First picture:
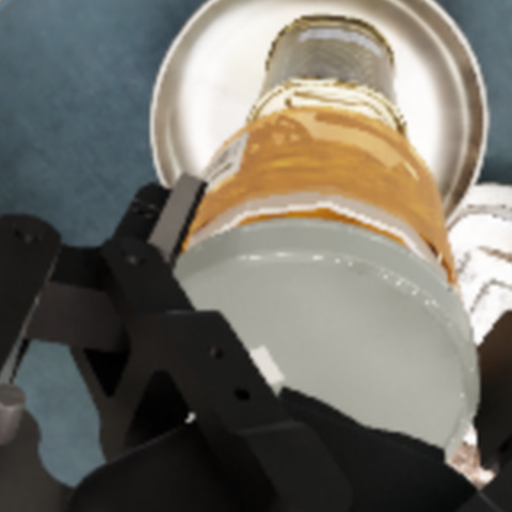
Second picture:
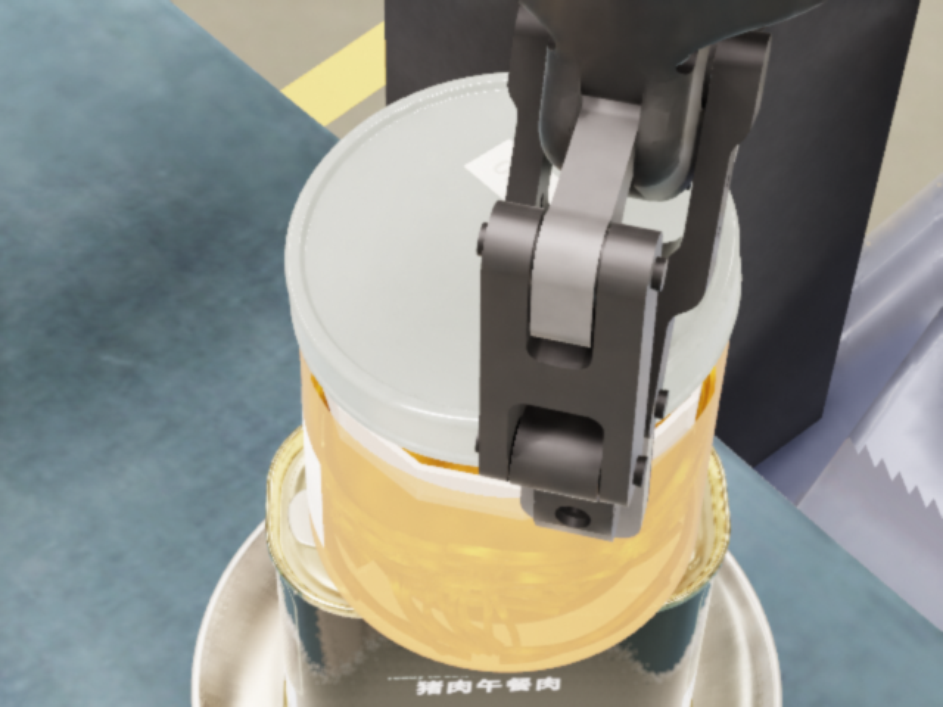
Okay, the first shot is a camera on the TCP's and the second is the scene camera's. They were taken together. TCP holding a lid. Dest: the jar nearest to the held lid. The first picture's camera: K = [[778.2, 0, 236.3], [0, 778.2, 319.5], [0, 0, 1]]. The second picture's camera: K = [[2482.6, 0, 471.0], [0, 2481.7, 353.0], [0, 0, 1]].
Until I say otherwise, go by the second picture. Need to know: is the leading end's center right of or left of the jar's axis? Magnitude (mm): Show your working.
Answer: Leading end at (514, 281), jar at (513, 319)
Gap along the axis ≈ 11.8 mm
Pushed straight on, it lands at (512, 318)
Its miss has a component of 0.9 px left
Scale that way ≈ 5.2 px/mm
Offset = 0.9 / 5.2 = 0.2 mm
Answer: 0.2 mm left

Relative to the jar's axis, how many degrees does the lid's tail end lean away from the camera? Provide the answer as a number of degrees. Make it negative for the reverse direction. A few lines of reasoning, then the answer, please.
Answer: Leading end at (514, 281)
10 mm back along its center line: (511, 247)
If it were straight, that would be at (516, 248)
The difference has a component of 0.2 px farther from the camera
At about 4.23 px/mm, that's 0.2 / 4.23 = 0.0 mm
Its tail end leans asin(0.0 / 10) = 0° that way
Answer: 0

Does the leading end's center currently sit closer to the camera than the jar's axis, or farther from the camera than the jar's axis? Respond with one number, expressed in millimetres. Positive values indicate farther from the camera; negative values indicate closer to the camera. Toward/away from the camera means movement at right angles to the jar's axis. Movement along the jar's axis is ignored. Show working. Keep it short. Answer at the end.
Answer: The second picture: leading end at (514, 281), jar at (513, 319)
The first picture: leading end at (302, 361), jar at (305, 335)
Let g be the gap along the axis, d the offset away from the second picture's camera, and s the offset to the right in the second picture
s ≈ -0.2 mm
In the second picture it looks 7.3 mm out along the axis: 0.6 g + 0.8 d = 7.3
In the first picture it looks -0.4 mm across the axis (right is positive): -0.99 d + 0.17 s = -0.4
Solving: g = 11.7 mm, d = 0.4 mm
Answer: +0.4

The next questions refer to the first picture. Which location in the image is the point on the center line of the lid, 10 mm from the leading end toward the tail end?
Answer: (299, 389)

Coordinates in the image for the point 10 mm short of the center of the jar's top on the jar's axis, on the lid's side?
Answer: (304, 357)

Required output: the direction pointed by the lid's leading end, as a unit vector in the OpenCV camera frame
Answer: [0.14, -0.62, 0.77]

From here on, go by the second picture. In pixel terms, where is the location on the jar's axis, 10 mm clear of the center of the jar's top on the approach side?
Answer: (515, 288)

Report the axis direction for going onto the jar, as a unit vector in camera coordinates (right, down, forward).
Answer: [-0.02, 0.59, 0.81]

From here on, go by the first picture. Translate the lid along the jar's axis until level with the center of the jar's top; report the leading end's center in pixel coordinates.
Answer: (304, 335)

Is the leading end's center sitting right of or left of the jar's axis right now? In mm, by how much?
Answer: 0.4 mm left
